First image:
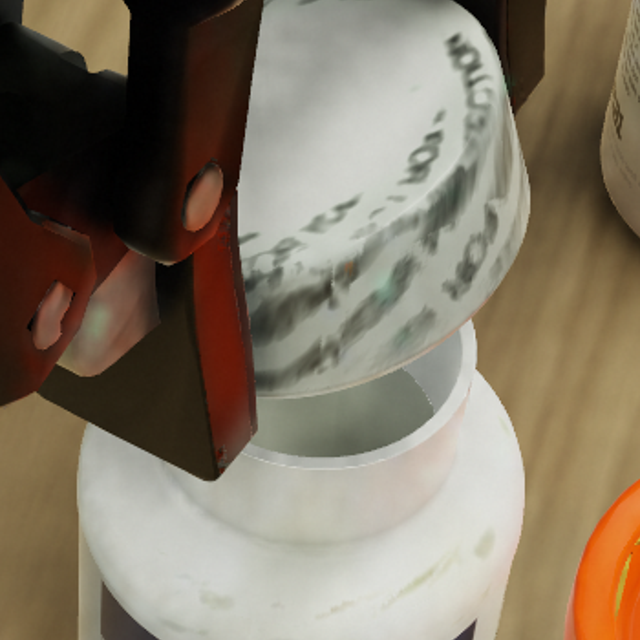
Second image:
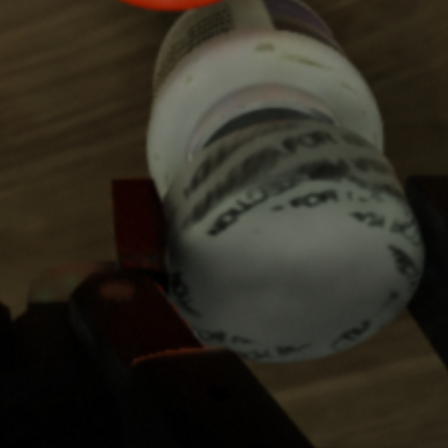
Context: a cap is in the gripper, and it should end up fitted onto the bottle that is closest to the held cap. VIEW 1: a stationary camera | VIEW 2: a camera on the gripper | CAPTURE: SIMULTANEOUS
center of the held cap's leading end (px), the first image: [327, 255]
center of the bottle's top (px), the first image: [314, 340]
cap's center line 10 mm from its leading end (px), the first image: [298, 176]
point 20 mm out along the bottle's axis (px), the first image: [330, 198]
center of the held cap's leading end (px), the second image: [277, 209]
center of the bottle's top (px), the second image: [272, 185]
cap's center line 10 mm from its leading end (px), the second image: [288, 250]
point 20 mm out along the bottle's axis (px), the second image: [282, 228]
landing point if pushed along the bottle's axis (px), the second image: [271, 184]
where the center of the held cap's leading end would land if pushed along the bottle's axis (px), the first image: [318, 340]
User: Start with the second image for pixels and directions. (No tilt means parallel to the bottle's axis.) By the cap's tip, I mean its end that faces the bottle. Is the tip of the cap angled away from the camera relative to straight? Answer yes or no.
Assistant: no
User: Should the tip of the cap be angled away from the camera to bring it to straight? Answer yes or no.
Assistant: yes
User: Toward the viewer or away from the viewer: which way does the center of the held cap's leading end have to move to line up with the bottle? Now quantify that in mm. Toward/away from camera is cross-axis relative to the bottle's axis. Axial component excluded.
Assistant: 0.3 mm away
